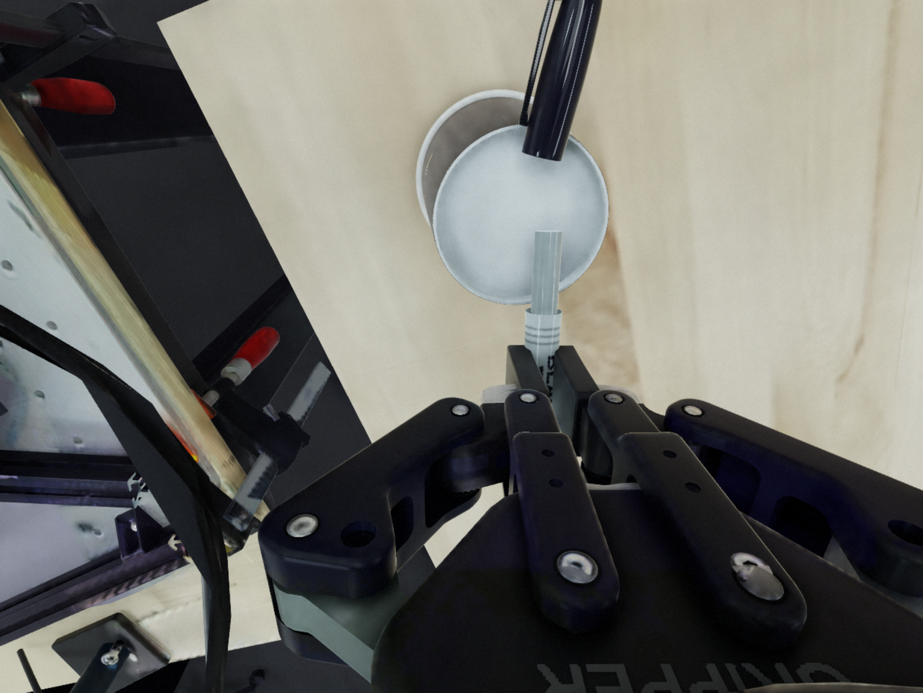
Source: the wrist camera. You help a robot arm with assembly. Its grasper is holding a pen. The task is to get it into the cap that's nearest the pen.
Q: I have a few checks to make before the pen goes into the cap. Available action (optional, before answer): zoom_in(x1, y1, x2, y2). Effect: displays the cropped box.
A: zoom_in(490, 130, 710, 350)
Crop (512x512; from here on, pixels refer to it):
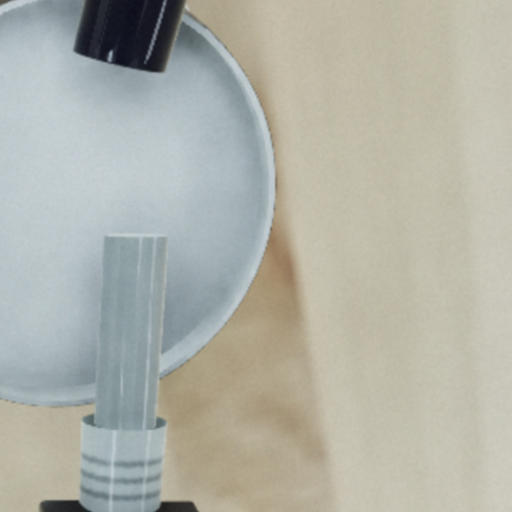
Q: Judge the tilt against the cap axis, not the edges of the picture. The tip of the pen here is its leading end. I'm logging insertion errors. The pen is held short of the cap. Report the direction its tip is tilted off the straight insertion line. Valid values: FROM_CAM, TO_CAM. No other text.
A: FROM_CAM
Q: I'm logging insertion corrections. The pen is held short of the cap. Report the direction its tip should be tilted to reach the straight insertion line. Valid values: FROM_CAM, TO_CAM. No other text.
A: TO_CAM
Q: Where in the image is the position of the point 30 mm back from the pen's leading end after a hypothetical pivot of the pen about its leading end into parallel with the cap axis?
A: (78, 429)
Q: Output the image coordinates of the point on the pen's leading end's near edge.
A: (135, 237)
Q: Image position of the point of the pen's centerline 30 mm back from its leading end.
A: (123, 444)
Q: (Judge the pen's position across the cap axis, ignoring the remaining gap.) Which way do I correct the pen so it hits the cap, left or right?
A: left
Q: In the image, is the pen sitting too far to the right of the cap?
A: Yes
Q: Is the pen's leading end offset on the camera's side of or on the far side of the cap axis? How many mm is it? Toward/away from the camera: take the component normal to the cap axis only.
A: Hard to tell from this view: probably between 9 mm to the camera's side and 6 mm to the far side. I'd look again from closer, or from another side.
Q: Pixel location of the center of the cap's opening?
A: (118, 63)
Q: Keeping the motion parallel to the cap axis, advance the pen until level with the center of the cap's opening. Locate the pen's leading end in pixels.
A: (181, 79)
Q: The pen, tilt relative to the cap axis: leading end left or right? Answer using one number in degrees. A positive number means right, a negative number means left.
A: -13
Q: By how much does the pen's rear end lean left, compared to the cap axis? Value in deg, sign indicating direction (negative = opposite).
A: -13
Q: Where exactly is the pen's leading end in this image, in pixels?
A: (135, 235)
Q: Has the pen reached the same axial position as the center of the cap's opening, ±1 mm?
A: no
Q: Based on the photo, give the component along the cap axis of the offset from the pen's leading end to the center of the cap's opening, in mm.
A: 21 mm
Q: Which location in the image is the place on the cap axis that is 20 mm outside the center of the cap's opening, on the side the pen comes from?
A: (78, 212)
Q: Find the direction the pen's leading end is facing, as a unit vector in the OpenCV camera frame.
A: [0.00, -0.95, -0.30]
